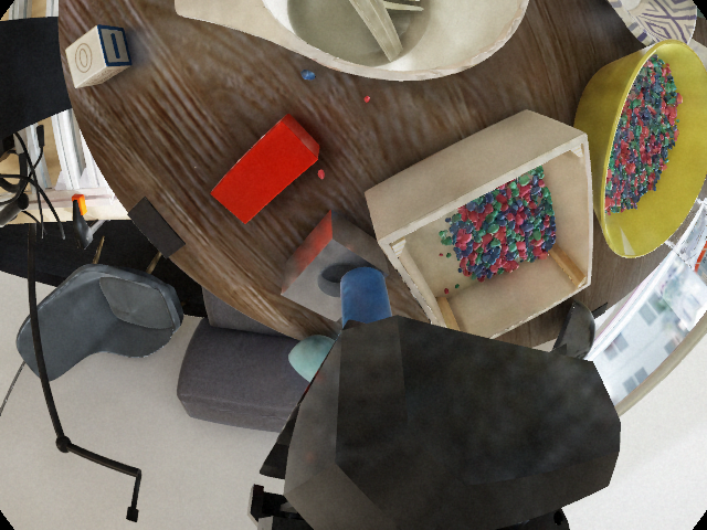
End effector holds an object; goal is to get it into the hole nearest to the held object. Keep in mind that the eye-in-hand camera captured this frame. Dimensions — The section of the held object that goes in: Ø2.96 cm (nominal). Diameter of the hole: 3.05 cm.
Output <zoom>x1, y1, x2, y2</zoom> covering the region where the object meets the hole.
<zoom>320, 220, 460, 360</zoom>
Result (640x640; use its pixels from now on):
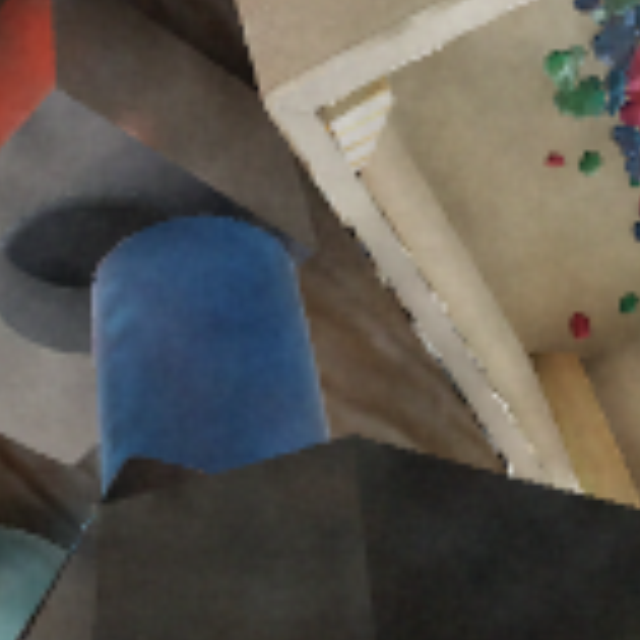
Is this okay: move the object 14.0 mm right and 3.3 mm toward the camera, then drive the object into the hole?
Not yet. That move goes the wrong way. Swing the object's tail end 3° toward the camera, pivoting on its leading end. Move the object 14.0 mm left and 3.3 mm toward the camera. Then push it straight in.
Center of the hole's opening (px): (93, 278)
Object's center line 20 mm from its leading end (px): (208, 394)
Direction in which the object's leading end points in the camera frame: [-0.07, -0.66, 0.75]
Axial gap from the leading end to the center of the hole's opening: 1.1 mm
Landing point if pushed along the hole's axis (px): (193, 284)
